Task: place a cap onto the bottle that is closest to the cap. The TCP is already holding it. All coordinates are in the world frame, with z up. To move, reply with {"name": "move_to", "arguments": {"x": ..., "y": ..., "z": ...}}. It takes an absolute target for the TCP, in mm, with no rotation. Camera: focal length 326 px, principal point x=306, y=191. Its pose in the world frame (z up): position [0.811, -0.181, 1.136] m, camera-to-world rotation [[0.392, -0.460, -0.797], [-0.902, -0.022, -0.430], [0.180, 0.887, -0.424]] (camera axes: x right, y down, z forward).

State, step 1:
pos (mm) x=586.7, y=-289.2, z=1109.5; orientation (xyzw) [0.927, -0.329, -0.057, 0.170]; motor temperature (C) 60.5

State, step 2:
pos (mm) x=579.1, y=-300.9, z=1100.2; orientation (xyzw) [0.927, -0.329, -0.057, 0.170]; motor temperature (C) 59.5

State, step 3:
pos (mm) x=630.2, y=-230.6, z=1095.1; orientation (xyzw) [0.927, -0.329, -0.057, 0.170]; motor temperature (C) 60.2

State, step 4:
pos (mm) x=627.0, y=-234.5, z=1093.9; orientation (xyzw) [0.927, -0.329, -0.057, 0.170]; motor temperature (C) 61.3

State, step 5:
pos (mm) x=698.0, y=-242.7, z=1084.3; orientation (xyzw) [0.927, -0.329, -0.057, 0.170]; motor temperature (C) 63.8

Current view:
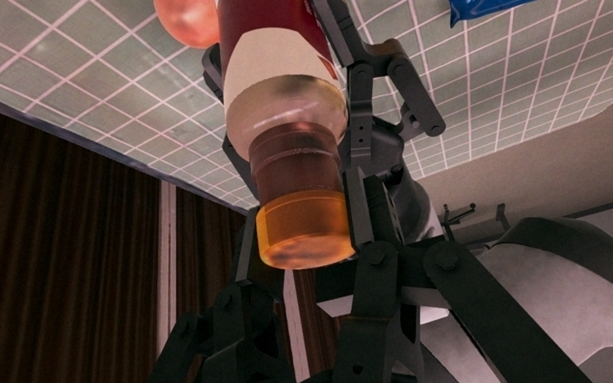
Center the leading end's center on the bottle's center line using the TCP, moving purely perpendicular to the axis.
{"name": "move_to", "arguments": {"x": 697.7, "y": -242.3, "z": 1084.3}}
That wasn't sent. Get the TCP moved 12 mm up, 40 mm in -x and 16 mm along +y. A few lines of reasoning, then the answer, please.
Now at x=698.0, y=-242.7, z=1084.3
Move by x=-40.0, y=16.0, z=12.0
x: 698.0 - 40.0 = 658.0
y: -242.7 + 16.0 = -226.7
z: 1084.3 + 12.0 = 1096.3
Answer: {"name": "move_to", "arguments": {"x": 658.0, "y": -226.7, "z": 1096.3}}
